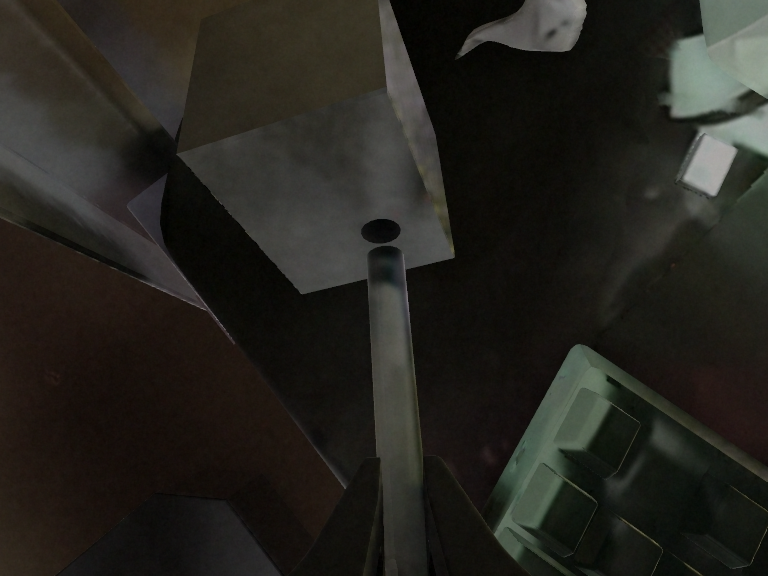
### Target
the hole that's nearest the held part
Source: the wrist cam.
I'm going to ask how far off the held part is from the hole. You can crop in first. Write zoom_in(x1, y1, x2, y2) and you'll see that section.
zoom_in(310, 200, 530, 420)
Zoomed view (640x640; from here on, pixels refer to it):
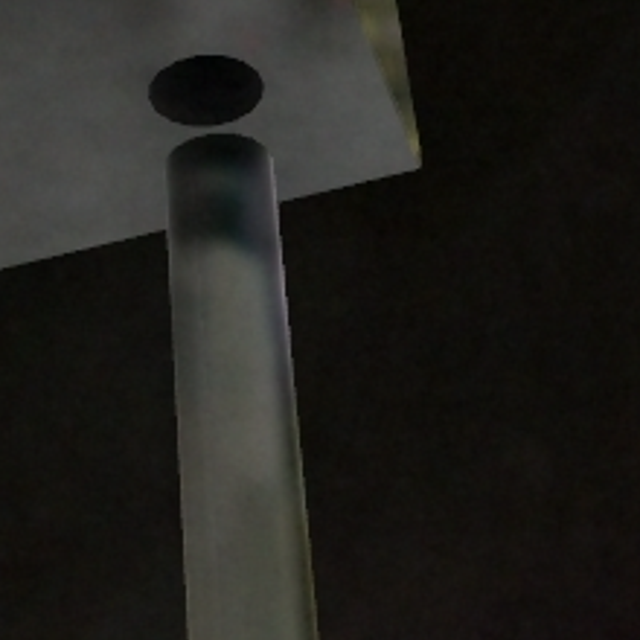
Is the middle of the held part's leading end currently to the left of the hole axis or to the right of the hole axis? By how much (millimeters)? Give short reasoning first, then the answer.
Leading end at x=216, y=146, hole at x=206, y=91
Gap along the axis ≈ 3.1 mm
Pushed straight in, it lands at x=214, y=117
Its miss has a component of 6.1 px to the right
Scale that way ≈ 11.77 px/mm
Offset = 6.1 / 11.77 = 0.5 mm
Answer: 0.5 mm right
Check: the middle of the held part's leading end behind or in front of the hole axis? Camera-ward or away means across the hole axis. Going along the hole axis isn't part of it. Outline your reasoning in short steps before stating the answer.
Leading end at x=216, y=146, hole at x=206, y=91
Gap along the axis ≈ 3.1 mm
Pushed straight in, it lands at x=214, y=117
Its miss has a component of 26.6 px away from the viewer
Scale that way ≈ 7.21 px/mm
Offset = 26.6 / 7.21 = 3.7 mm
Answer: behind
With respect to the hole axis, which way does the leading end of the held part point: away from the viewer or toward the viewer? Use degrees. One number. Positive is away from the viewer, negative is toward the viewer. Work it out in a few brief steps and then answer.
If it were straight, the held part would be seen about 54° from end-on
It's seen about 54° from end-on
Its back end leans 54 - 54 = 0°
Answer: 0
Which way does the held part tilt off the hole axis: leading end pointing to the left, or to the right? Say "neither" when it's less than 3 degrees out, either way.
neither
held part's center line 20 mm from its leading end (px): x=231, y=351
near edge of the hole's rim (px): x=203, y=54
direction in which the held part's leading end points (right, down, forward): [-0.06, -0.84, 0.54]
